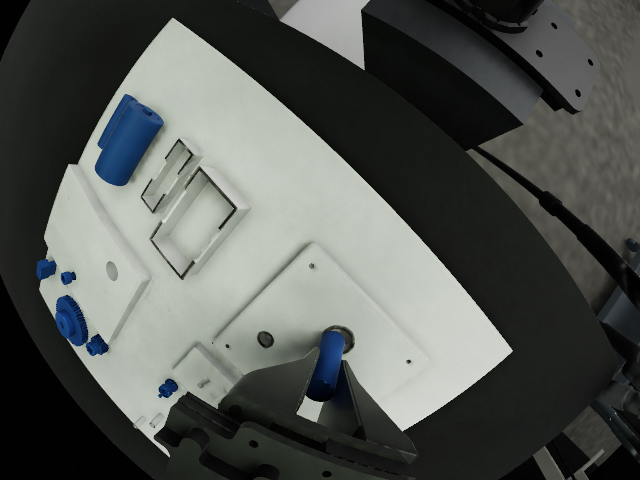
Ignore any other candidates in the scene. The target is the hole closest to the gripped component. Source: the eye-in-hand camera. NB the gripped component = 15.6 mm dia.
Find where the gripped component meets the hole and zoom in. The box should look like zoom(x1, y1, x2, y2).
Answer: zoom(260, 310, 370, 420)
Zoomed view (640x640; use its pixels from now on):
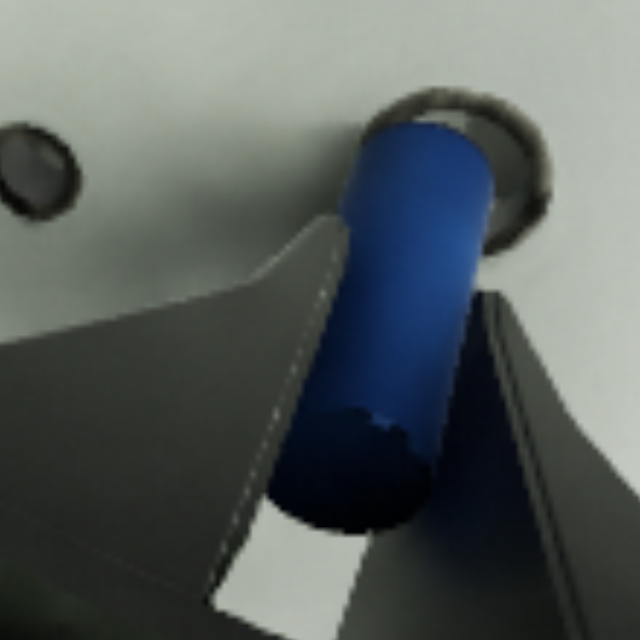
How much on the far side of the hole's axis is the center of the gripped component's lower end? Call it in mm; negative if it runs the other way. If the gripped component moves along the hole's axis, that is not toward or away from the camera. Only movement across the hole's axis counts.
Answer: -0.3
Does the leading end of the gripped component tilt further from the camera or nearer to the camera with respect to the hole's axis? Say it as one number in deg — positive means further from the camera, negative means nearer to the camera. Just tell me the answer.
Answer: -3.6
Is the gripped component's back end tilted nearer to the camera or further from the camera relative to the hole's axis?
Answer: further
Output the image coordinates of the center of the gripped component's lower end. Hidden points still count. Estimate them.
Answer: (423, 178)
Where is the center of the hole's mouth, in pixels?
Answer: (453, 180)
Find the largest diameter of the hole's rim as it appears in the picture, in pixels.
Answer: 155 px
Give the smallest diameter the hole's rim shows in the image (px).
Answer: 133 px
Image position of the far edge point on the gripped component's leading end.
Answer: (409, 234)
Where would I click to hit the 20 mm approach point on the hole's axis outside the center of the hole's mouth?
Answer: (431, 274)
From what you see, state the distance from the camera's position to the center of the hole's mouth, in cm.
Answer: 18.5 cm
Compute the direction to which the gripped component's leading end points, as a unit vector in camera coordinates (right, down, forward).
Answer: [0.18, -0.21, 0.96]
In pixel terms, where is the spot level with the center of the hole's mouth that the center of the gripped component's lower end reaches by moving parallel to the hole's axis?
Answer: (425, 171)
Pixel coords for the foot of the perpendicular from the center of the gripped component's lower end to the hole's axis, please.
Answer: (451, 187)
